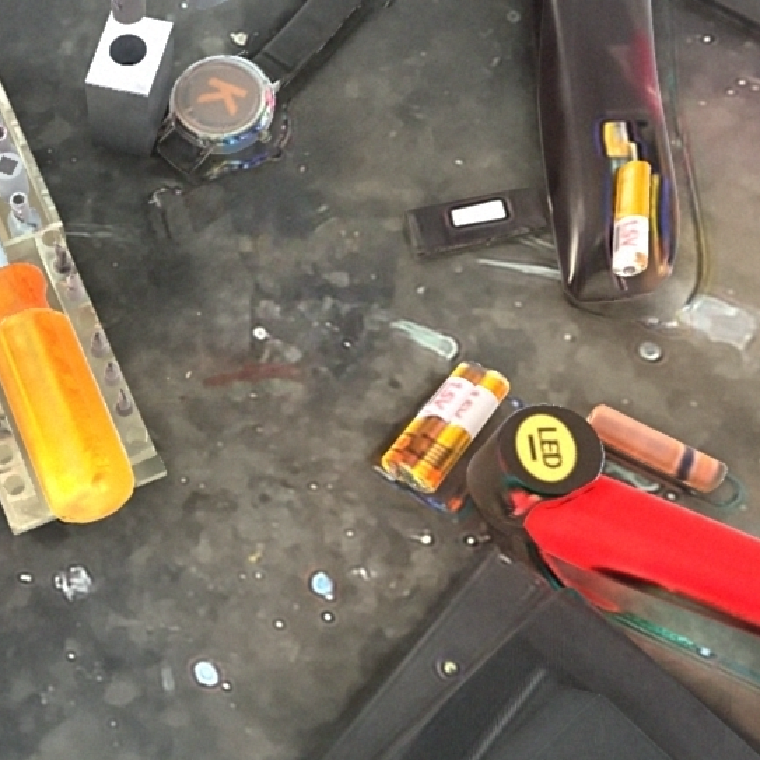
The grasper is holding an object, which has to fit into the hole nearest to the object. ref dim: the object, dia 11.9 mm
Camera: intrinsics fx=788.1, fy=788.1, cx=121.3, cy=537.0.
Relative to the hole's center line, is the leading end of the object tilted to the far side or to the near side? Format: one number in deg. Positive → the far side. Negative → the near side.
-9
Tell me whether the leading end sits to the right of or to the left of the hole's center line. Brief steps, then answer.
Leading end at (129, 14), hole at (127, 50)
Gap along the axis ≈ 18.2 mm
Pushed straight in, it lands at (130, 55)
Its miss has a component of 2.7 px right
Scale that way ≈ 2.62 px/mm
Offset = 2.7 / 2.62 = 1.0 mm
Final answer: right
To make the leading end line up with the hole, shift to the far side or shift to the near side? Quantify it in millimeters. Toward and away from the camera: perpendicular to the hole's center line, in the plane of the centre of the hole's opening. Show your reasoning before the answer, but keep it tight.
Leading end at (129, 14), hole at (127, 50)
Gap along the axis ≈ 18.2 mm
Pushed straight in, it lands at (130, 55)
Its miss has a component of 6.1 px to the near side
Scale that way ≈ 2.18 px/mm
Offset = 6.1 / 2.18 = 2.8 mm
Final answer: 2.8 mm to the far side
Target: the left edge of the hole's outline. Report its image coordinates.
(108, 51)
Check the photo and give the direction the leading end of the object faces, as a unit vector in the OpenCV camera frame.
[0.10, 0.38, 0.92]
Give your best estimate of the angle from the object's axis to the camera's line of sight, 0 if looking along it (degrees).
56
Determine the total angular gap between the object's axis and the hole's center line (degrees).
10
